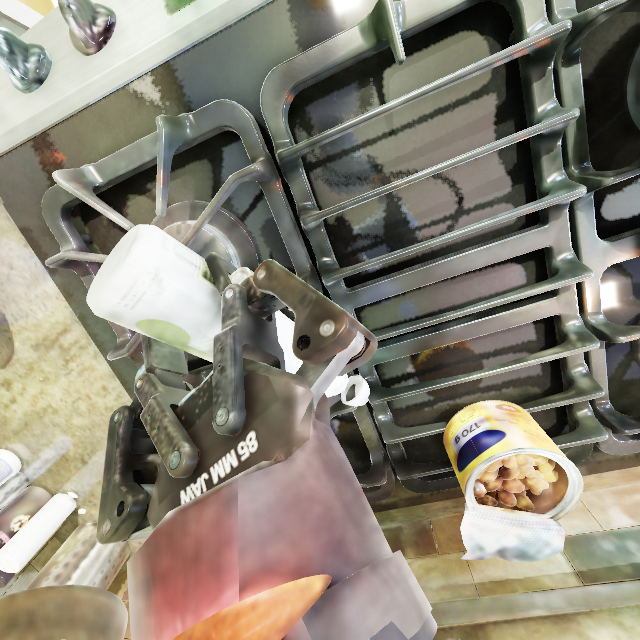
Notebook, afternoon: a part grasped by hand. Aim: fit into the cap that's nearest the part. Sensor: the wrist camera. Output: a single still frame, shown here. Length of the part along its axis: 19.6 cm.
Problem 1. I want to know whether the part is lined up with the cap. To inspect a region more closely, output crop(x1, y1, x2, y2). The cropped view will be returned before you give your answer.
crop(250, 280, 420, 450)
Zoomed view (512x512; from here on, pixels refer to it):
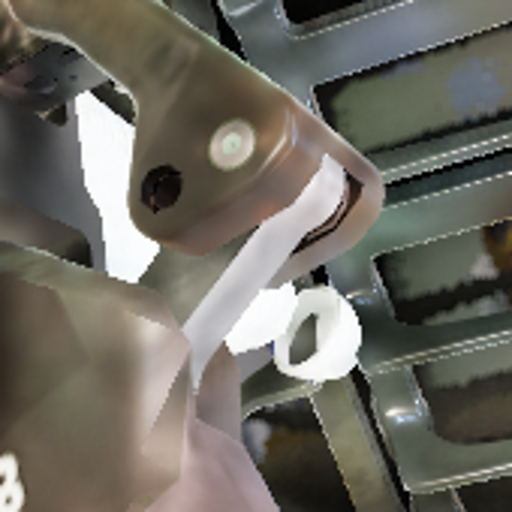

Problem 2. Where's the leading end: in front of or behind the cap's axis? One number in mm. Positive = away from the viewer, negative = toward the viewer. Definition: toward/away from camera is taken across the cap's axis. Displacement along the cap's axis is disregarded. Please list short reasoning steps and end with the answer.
Leading end at (261, 305), cap at (303, 327)
Gap along the axis ≈ 26.2 mm
Pushed straight in, it lands at (320, 342)
Its miss has a component of 22.0 px toward the viewer
Scale that way ≈ 1.85 px/mm
Offset = 22.0 / 1.85 = 11.9 mm
So: -11.9

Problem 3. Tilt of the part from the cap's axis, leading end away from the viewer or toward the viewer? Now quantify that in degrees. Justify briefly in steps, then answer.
If it were straight, the part would be seen about 57° from end-on
It's seen about 39° from end-on
Its rear end leans 57 - 39 = 18° toward the viewer, so its leading end points away from the viewer
So: 18° away

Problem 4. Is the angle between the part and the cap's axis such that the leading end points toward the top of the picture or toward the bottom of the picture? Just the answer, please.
up

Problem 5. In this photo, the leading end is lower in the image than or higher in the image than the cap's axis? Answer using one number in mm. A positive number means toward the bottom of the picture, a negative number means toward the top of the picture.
1.3
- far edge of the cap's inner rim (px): (283, 314)
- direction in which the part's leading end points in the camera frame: [0.60, 0.43, 0.68]
